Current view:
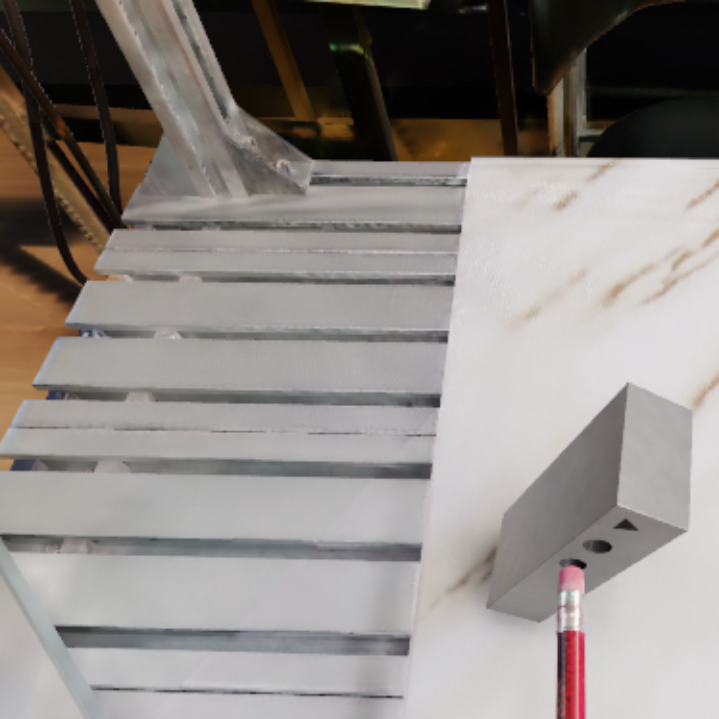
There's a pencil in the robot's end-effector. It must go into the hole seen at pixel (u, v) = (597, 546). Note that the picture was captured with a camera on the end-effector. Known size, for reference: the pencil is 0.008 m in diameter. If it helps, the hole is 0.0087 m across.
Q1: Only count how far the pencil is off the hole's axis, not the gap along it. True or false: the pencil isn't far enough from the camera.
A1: True
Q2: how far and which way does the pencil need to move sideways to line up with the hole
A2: 6.7 mm right
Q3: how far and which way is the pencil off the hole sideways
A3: 6.7 mm left
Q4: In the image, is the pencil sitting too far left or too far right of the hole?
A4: Left
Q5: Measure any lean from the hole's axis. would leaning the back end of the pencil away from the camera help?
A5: yes
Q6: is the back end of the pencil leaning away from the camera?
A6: no
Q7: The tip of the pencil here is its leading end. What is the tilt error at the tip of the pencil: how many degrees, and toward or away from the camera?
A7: 3° away from the camera
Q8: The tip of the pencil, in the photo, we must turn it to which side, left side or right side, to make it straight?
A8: right
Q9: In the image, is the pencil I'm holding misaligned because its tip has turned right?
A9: No
